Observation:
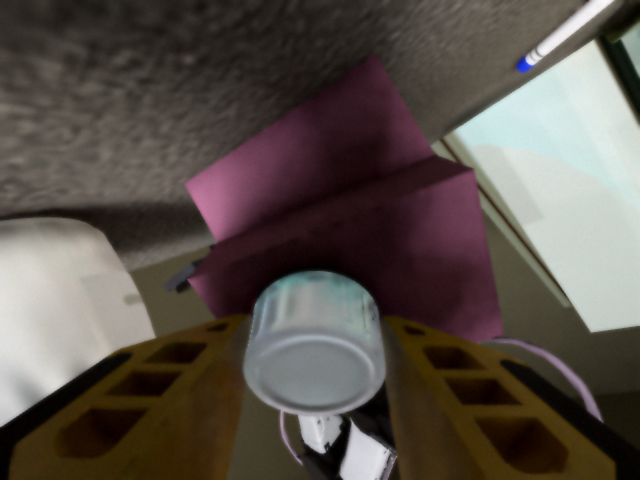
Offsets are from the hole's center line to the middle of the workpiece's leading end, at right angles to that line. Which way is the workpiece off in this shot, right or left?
It's off to the right.

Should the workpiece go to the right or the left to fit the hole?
It should go to the left.

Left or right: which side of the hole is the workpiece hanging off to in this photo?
right

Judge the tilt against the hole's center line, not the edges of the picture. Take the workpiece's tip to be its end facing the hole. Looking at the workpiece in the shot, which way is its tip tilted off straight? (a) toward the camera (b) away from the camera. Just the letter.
a

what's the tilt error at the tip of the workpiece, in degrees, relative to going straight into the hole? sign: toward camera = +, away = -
+4°

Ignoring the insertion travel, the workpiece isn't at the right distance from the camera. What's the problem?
It's too close to the camera.

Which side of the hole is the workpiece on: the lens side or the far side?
the lens side

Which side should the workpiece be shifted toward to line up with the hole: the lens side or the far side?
the far side
